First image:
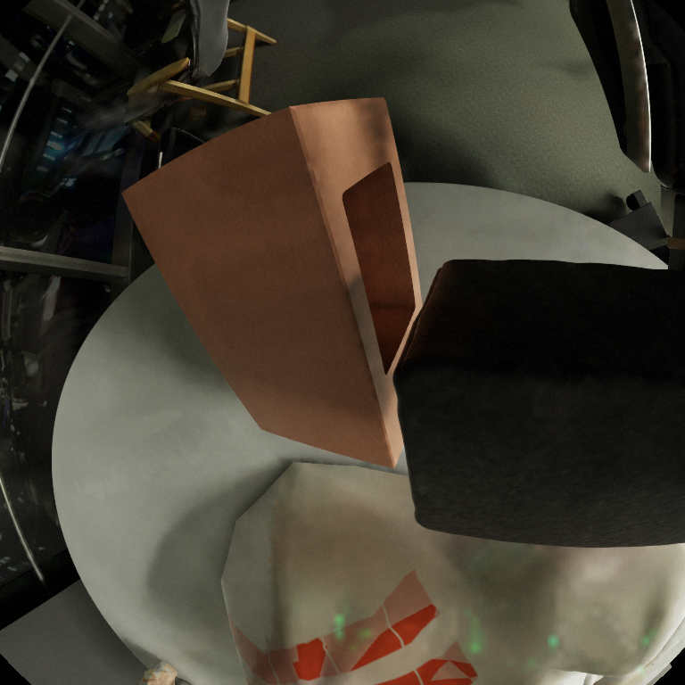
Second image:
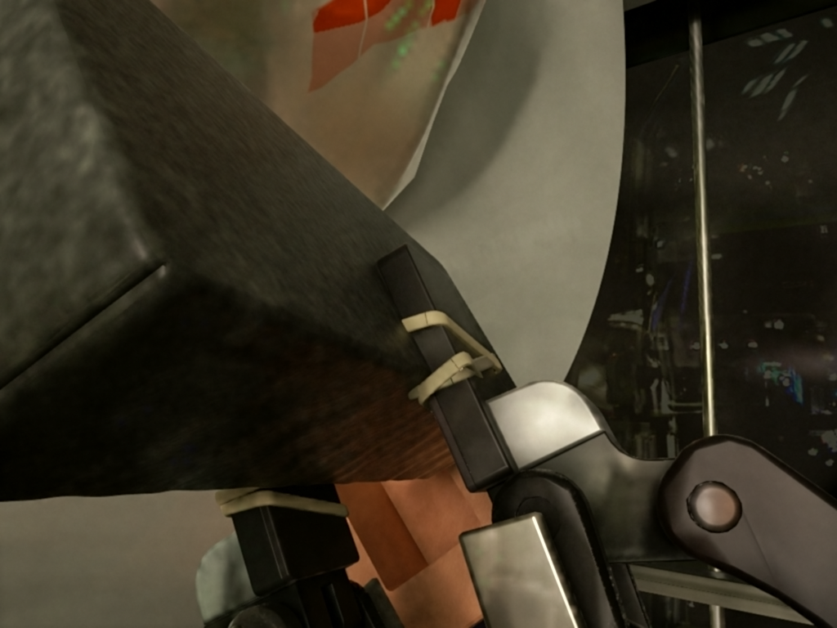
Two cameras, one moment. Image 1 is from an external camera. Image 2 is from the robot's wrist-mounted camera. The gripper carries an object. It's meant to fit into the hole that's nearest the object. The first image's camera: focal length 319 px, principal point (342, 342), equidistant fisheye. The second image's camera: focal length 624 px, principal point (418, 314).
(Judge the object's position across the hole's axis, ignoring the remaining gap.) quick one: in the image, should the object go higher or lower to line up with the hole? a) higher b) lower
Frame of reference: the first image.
a
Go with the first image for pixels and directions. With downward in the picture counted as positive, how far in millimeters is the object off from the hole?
+30.4 mm
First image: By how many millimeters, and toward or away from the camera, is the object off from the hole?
17.4 mm toward the camera.
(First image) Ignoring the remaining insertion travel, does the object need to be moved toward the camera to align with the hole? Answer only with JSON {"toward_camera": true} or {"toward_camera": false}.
{"toward_camera": false}
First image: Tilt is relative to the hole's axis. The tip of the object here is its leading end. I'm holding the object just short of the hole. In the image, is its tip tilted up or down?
Down
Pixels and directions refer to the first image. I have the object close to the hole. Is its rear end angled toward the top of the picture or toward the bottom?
Top
